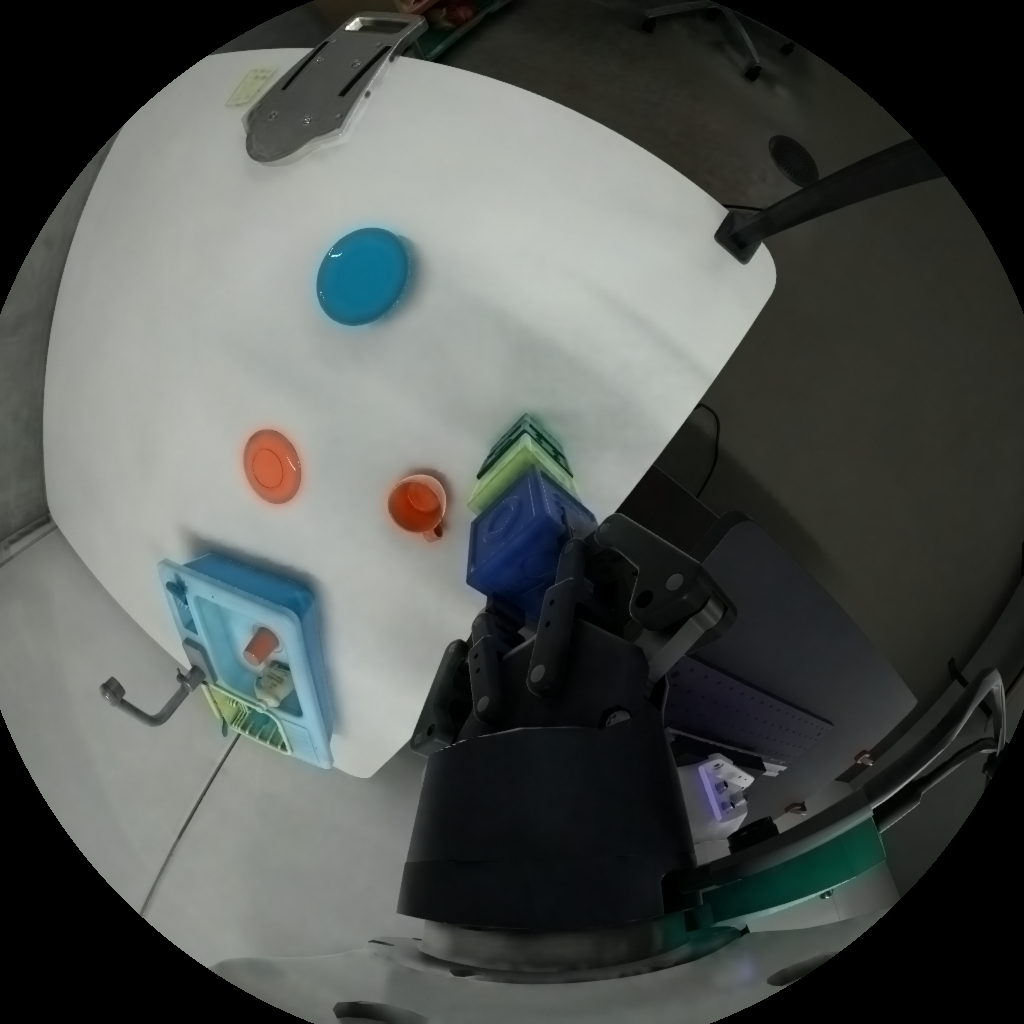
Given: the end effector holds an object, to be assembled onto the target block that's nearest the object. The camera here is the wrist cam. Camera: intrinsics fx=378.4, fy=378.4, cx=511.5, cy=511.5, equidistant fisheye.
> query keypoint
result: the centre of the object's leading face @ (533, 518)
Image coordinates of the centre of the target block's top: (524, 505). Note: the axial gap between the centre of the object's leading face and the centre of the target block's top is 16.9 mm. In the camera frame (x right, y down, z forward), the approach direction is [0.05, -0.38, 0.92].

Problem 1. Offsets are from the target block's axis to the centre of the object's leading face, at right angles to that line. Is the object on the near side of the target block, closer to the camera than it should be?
No

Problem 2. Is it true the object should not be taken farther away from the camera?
Yes

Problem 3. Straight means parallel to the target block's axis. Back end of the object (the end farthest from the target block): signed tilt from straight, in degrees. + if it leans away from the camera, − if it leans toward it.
10°

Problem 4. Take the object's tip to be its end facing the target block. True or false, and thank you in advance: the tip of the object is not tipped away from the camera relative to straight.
True

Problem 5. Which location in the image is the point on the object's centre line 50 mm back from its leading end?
(542, 574)

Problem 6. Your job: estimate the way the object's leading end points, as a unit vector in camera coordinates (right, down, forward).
[-0.04, -0.53, 0.84]

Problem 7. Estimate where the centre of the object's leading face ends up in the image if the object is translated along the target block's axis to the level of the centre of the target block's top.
(533, 508)
